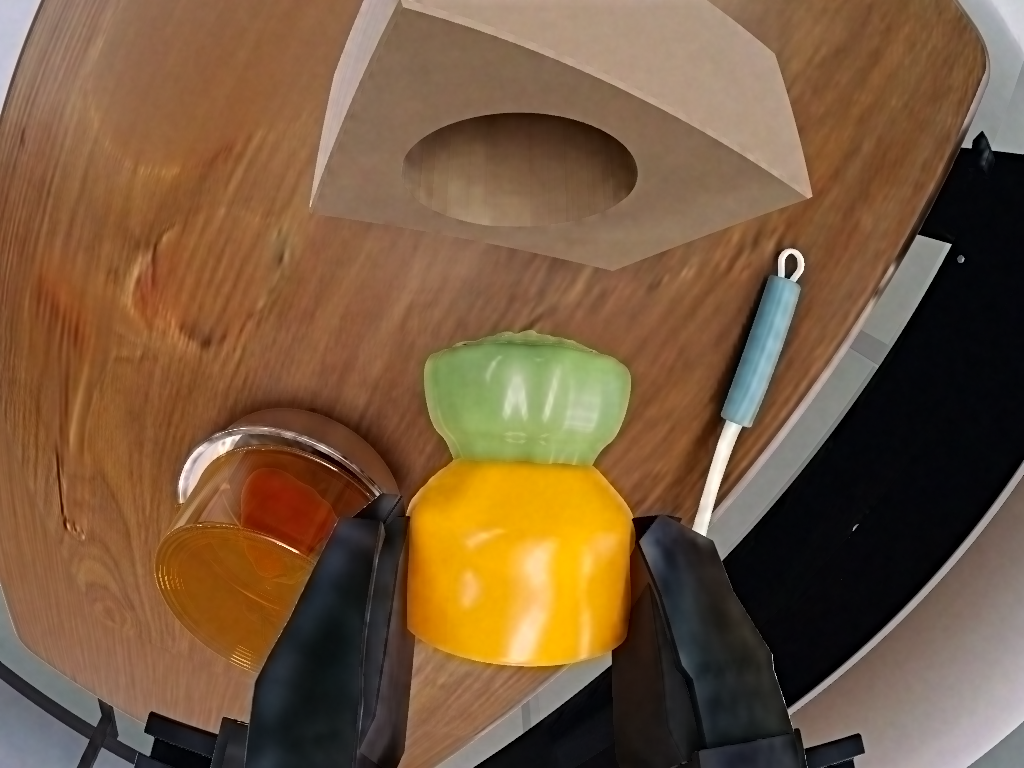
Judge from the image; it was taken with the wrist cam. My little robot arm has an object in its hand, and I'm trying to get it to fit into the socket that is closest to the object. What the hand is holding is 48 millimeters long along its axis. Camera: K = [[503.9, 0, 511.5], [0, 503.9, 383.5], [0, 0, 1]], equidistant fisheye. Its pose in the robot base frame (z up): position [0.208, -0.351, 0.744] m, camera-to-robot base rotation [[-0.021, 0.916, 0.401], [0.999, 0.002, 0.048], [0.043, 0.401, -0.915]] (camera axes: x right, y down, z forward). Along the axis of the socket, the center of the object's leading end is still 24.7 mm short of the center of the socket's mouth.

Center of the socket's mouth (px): (519, 181)
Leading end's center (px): (534, 337)
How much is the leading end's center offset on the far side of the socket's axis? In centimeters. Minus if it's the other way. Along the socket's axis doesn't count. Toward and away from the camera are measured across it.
0.69
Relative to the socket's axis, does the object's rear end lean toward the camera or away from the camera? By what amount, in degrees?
Toward, 0.9 deg
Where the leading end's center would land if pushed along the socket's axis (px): (533, 200)
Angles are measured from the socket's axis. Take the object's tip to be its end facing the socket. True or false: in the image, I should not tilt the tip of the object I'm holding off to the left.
False
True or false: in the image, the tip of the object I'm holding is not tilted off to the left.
True
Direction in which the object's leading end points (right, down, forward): [0.07, -0.99, 0.11]
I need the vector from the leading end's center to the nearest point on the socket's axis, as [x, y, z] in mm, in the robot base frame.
[-3.3, -2.9, 5.8]
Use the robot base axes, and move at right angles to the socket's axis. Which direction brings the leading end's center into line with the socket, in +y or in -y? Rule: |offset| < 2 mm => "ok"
-y
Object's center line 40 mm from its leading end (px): (515, 583)
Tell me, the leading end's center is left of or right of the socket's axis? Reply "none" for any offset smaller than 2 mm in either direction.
Right
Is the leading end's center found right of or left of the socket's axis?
Right
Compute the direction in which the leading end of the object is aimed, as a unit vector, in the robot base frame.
[-0.86, 0.08, -0.50]
